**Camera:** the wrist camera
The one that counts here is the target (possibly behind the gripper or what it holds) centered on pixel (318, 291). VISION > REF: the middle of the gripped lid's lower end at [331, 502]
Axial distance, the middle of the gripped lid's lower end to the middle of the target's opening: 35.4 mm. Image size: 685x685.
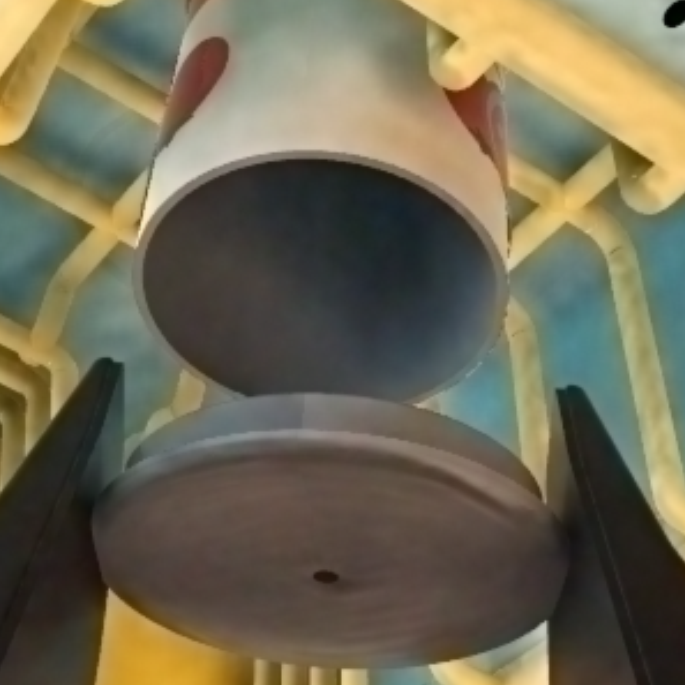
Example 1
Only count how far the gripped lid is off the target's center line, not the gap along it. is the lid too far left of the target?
no
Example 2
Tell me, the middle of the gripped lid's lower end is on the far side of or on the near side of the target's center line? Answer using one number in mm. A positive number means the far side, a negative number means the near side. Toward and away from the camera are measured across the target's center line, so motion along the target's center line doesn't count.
-6.8
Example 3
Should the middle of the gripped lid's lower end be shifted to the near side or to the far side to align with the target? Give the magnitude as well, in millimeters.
6.8 mm to the far side
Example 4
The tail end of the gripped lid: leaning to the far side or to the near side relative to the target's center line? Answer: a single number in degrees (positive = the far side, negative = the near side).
10.3
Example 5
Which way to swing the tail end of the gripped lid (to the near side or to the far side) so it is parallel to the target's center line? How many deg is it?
10.3° to the near side
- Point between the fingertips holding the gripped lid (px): [347, 422]
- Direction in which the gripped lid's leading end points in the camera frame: [0.08, -0.73, 0.68]
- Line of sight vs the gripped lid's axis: 62.4°
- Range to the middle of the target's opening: 19.7 cm
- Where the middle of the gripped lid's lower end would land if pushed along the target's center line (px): [347, 251]
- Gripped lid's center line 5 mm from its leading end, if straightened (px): [328, 545]
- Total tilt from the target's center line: 10.4°
